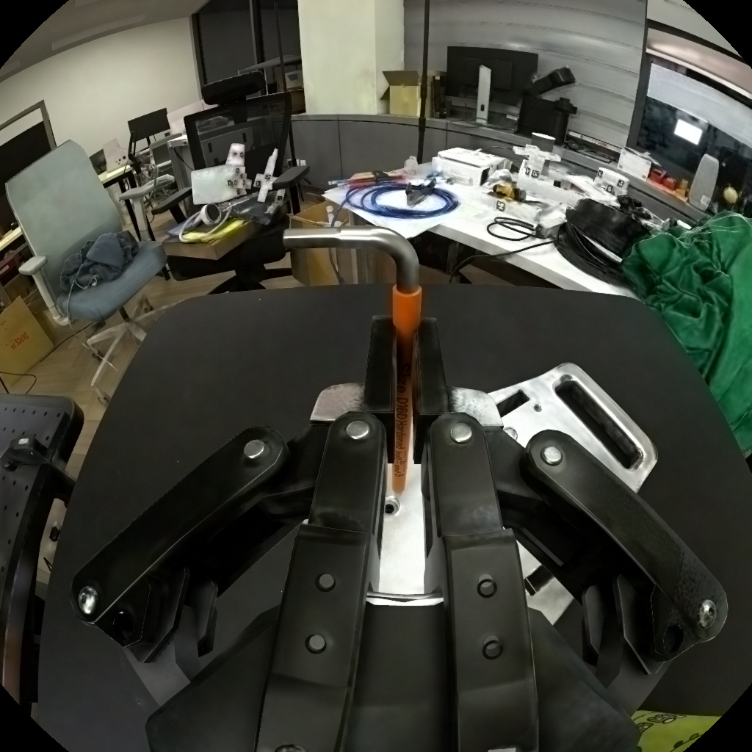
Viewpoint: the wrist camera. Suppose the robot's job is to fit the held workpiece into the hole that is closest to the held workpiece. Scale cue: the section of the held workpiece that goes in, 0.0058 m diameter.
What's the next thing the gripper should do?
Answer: Shift the held workpiece 4.7 mm left and 4.6 mm to the near side. Then slide it straight in.
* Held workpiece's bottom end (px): [397, 494]
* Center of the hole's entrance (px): [389, 505]
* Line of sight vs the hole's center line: 19 degrees
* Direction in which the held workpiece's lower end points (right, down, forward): [0.04, 0.66, 0.75]
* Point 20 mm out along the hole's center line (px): [389, 494]
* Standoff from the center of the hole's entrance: 8.6 mm
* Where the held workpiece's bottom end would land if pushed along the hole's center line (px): [397, 499]
